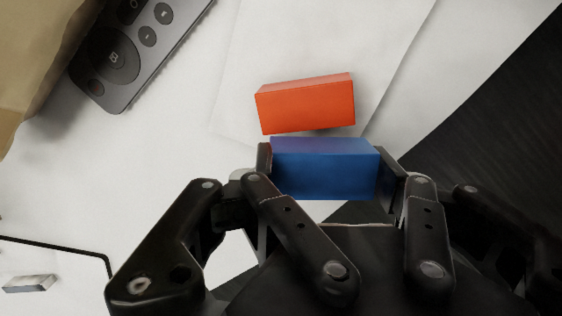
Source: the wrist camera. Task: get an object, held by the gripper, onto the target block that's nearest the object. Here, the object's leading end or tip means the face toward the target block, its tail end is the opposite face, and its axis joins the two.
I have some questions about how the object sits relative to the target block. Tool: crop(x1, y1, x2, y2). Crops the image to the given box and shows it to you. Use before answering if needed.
crop(220, 40, 450, 270)
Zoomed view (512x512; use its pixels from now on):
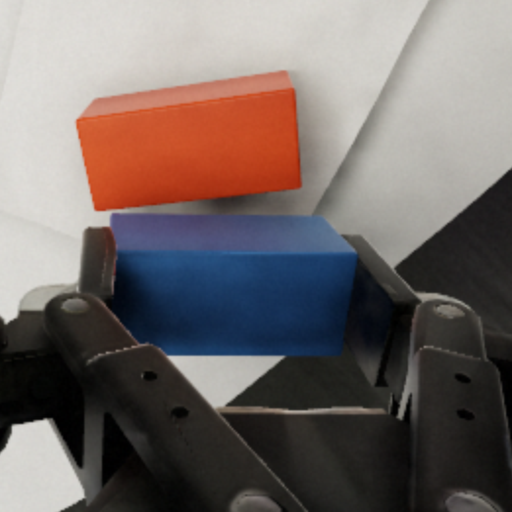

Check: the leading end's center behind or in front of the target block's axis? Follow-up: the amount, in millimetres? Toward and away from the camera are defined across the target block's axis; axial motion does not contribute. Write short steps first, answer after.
Leading end at (213, 261), target block at (188, 154)
Gap along the axis ≈ 7.5 mm
Pushed straight on, it lands at (214, 249)
Its miss has a component of 91.2 px away from the viewer
Scale that way ≈ 3.29 px/mm
Offset = 91.2 / 3.29 = 27.7 mm
Answer: behind, 27.7 mm

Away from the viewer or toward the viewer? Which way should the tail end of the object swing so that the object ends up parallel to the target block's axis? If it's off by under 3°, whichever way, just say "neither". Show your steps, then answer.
Leading end at (213, 261)
20 mm back along its center line: (225, 291)
If it were straight, that would be at (211, 296)
The difference has a component of 6.1 px toward the viewer
At about 3.43 px/mm, that's 6.1 / 3.43 = 1.8 mm
Its tail end leans asin(1.8 / 20) = 5° that way, so its leading end points away from the viewer
Answer: away

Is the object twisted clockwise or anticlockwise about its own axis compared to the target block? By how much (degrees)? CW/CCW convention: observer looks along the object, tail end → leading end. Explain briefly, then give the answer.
Across its leading end, its midline runs from (109, 260) to (317, 262)
Matched to the target block, that would run from (111, 278) to (317, 243)
So it's rolled about 11° clockwise
Answer: clockwise, 11°

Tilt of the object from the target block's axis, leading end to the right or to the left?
left

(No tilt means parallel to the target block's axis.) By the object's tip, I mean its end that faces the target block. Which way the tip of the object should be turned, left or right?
It should be turned to the right.

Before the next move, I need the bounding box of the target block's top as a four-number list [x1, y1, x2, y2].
[72, 87, 303, 214]

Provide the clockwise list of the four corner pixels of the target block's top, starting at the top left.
(72, 119), (296, 87), (303, 190), (93, 214)

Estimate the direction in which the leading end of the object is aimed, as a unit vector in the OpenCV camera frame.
[-0.03, -0.38, 0.92]

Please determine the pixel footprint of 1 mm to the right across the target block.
3.7
